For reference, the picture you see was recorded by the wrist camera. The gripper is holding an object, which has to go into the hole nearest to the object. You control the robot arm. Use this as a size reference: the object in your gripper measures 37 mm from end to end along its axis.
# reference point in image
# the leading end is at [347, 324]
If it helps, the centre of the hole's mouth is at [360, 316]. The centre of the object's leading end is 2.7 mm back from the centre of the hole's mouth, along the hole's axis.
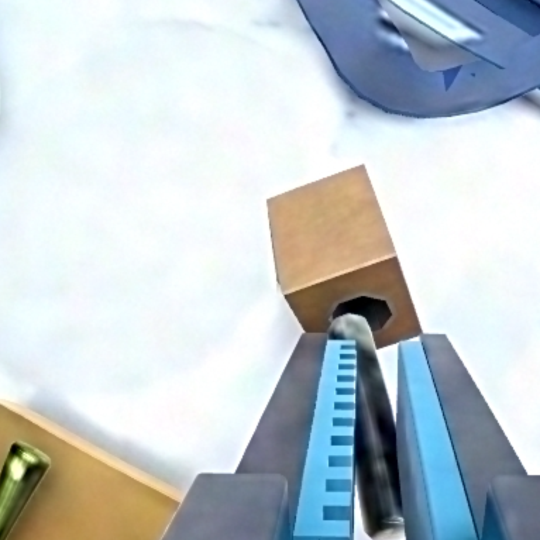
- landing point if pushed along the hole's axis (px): [344, 312]
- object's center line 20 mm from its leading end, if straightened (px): [371, 425]

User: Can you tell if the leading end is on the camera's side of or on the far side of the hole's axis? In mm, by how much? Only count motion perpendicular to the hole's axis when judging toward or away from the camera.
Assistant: 2.0 mm to the camera's side

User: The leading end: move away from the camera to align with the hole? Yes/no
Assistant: yes

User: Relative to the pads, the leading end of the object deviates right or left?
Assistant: left

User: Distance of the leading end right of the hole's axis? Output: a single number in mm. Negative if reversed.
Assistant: -2.5

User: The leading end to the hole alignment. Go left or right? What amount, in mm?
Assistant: 2.5 mm right

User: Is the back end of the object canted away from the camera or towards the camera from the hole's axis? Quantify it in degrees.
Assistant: 0°
